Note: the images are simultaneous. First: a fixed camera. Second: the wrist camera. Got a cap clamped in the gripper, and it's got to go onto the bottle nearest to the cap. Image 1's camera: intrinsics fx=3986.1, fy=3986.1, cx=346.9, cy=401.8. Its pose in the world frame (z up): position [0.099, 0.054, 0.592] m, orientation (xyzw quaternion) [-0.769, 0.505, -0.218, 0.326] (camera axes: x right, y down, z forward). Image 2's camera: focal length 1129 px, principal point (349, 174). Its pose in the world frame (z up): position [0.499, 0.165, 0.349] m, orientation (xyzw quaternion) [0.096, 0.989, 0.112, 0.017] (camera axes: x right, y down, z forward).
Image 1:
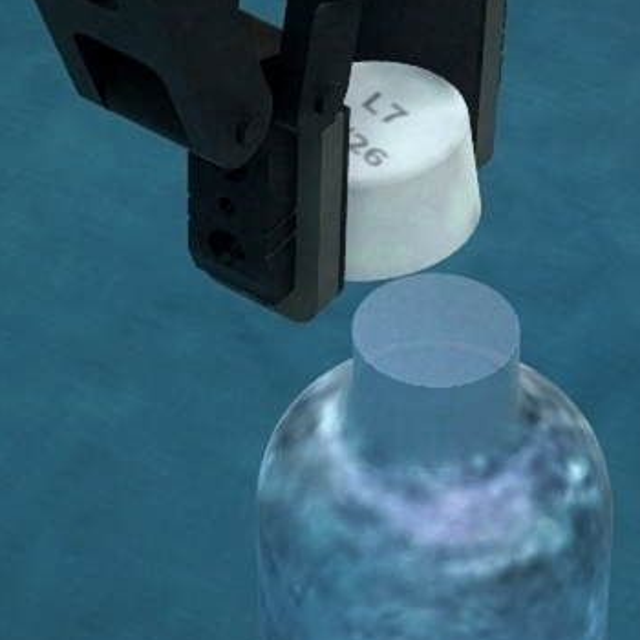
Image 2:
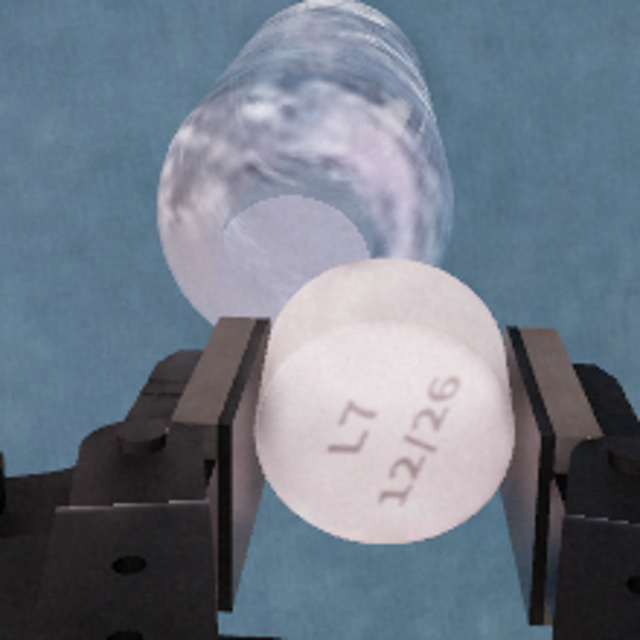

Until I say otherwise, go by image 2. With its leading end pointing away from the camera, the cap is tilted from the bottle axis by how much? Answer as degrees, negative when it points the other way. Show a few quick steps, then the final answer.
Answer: If it were straight, the cap would be seen about 23° from end-on
It's seen about 31° from end-on
Its back end leans 31 - 23 = 8° further from the camera, so its leading end points nearer to the camera
=> -8
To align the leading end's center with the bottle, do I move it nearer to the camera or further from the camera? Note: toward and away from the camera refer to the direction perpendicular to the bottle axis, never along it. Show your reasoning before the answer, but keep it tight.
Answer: Image 2: leading end at (385, 365), bottle at (292, 273)
Image 1: leading end at (372, 216), bottle at (435, 329)
Let g be the gap along the axis, d the offset away from image 2's camera, and s the offset to the right in image 2
s ≈ 14.7 mm
In image 2 it looks 9.7 mm out along the axis: 0.32 g + 0.94 d - 0.12 s = 9.7
In image 1 it looks 16.3 mm out along the axis: 0.73 g + 0.4 d - 0.55 s = 16.3
Solving: g = 32.8 mm, d = 1.0 mm
=> Nearer
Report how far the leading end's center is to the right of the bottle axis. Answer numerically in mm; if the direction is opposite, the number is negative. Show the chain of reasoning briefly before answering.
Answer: Leading end at (385, 365), bottle at (292, 273)
Gap along the axis ≈ 32.3 mm
Pushed straight on, it lands at (381, 287)
Its miss has a component of 90.2 px to the right
Scale that way ≈ 6.16 px/mm
Offset = 90.2 / 6.16 = 14.6 mm
=> 14.6
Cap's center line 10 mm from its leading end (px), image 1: (365, 161)
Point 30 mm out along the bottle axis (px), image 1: (439, 181)
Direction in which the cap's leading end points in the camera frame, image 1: [0.10, 0.78, 0.62]
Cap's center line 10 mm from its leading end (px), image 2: (385, 406)
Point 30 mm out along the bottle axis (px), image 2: (278, 342)
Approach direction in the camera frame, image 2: [0.01, -0.23, 0.97]
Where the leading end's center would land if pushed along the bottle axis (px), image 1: (370, 376)
